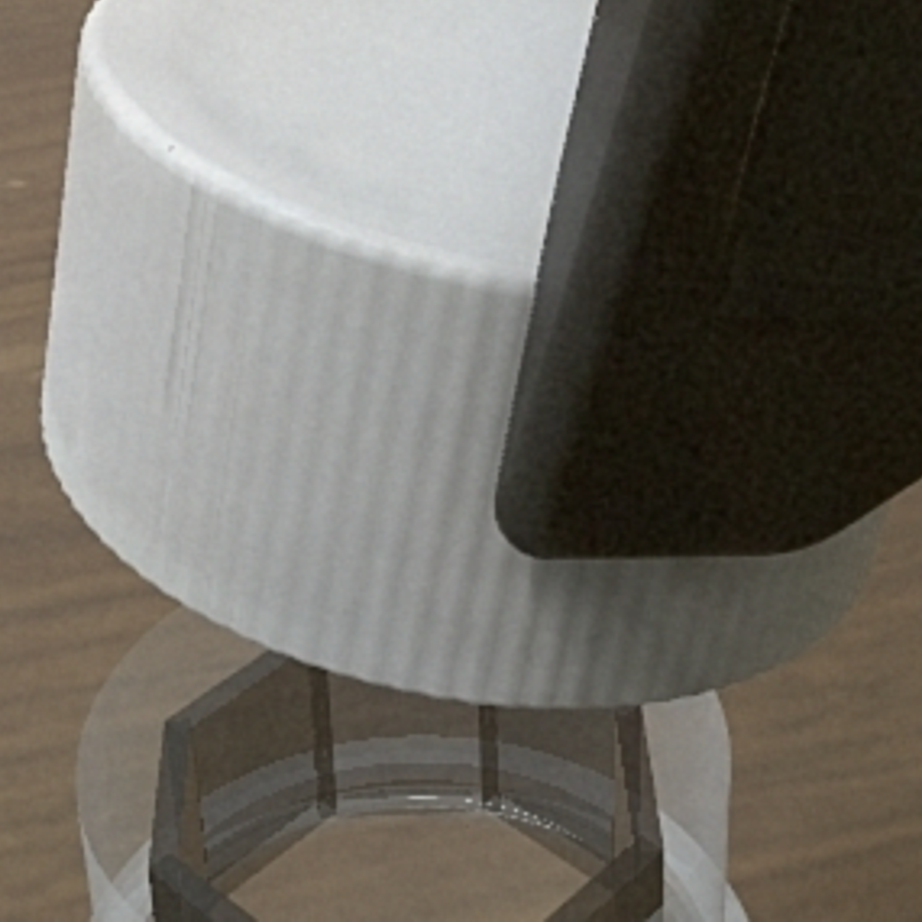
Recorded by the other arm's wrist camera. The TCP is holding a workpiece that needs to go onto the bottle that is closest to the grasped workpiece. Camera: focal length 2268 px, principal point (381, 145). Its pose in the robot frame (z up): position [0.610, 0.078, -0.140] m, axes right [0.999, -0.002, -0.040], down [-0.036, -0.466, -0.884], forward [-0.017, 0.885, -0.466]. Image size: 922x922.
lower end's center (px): (460, 441)
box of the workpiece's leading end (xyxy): [41, 246, 872, 713]
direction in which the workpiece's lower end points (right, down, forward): [-0.15, 0.90, 0.41]
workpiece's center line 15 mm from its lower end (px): (518, 136)

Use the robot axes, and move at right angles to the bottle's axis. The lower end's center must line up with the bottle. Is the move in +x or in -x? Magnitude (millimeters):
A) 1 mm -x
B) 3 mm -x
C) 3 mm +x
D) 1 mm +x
B
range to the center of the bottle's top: 11.6 cm

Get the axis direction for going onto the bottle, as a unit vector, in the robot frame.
[0.00, 0.00, -1.00]
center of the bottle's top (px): (404, 780)

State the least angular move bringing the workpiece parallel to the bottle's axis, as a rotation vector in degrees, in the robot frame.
[3, -11, 0]

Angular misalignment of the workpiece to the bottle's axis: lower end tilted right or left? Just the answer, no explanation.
left

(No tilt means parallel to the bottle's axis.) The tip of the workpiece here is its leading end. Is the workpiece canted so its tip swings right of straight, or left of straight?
Left
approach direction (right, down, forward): [0.04, 0.88, 0.47]
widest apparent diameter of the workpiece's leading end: 846 px
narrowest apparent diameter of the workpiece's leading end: 443 px

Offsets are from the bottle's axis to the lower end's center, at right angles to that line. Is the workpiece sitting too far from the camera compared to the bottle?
No

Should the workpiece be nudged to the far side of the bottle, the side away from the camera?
Yes
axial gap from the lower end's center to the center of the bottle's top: 21 mm
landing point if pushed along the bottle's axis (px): (470, 800)

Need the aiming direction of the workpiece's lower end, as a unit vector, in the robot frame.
[-0.19, -0.06, -0.98]

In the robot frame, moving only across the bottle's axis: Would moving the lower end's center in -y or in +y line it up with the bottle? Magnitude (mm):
+y, 2 mm

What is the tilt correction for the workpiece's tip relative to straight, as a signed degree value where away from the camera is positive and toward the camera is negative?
+3°
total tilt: 11°
